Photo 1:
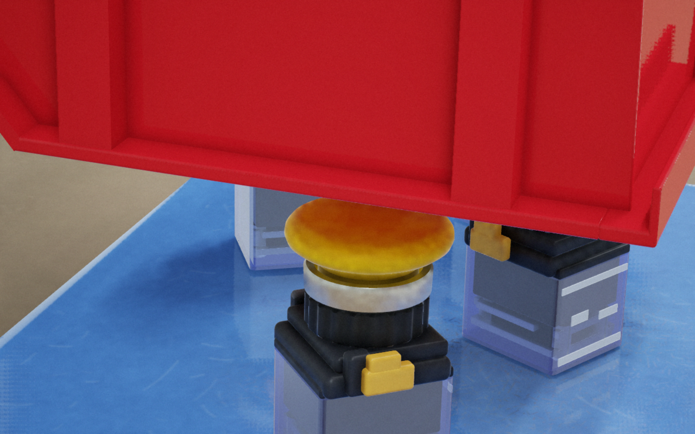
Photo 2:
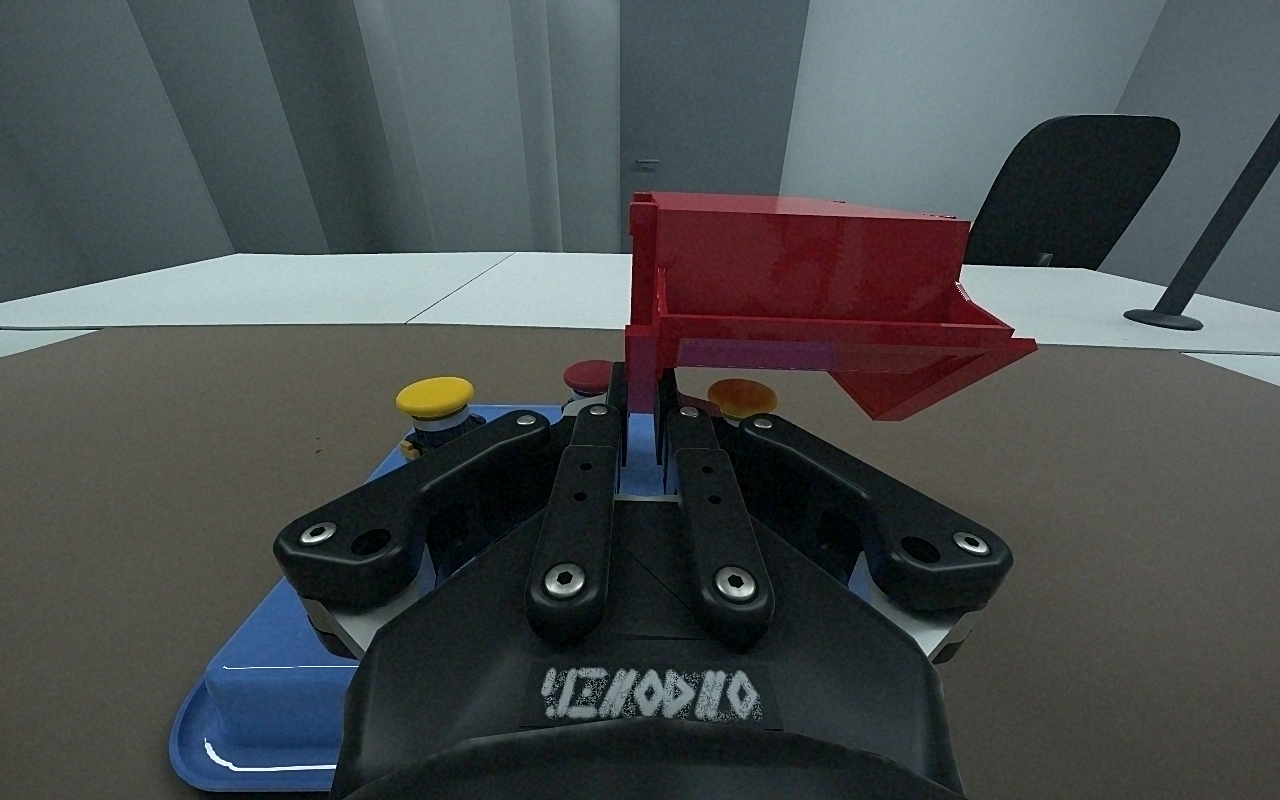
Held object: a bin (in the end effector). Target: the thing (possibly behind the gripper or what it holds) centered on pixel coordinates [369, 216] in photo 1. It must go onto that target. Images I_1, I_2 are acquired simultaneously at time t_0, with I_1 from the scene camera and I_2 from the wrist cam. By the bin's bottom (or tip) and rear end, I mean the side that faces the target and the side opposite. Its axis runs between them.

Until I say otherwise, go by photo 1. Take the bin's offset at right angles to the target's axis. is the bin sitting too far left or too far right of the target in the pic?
too far right
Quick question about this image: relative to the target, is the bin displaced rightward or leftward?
It's displaced rightward.
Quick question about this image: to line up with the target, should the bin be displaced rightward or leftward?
It should be displaced leftward.
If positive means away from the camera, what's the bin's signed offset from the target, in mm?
+8 mm
